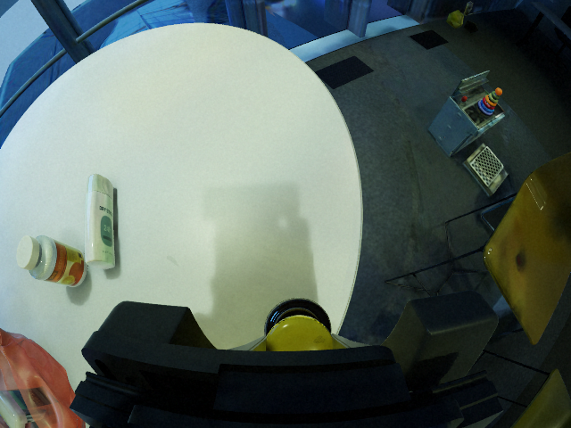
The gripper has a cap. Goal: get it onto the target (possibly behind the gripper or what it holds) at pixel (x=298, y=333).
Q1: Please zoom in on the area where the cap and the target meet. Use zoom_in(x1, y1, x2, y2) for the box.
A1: zoom_in(230, 270, 370, 410)
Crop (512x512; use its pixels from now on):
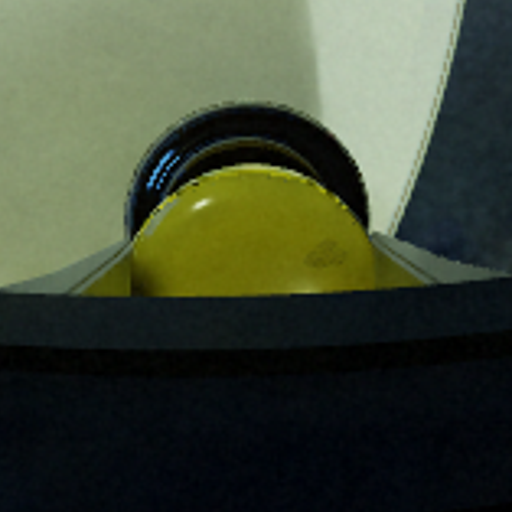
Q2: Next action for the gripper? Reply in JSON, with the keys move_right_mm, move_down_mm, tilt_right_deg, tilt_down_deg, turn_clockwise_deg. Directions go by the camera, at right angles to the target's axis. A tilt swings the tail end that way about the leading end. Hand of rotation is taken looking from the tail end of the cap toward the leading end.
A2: {"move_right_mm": -0.6, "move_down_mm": -7.2, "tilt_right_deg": 0, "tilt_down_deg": -4, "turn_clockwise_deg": 0}
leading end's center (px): (252, 278)
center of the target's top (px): (248, 233)
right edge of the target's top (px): (338, 230)
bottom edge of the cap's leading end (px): (251, 386)
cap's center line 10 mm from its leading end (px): (252, 292)
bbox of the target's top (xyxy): [158, 146, 337, 317]
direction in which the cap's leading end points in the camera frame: [0.04, 0.28, 0.96]
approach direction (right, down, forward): [0.04, 0.35, 0.94]
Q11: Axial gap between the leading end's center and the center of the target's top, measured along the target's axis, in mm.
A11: Can't tell exactly when looking along the axis: roughly 0 to 17 mm. A look from the side would settle it.
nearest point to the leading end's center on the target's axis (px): (248, 237)
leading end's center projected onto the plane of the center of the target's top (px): (251, 272)
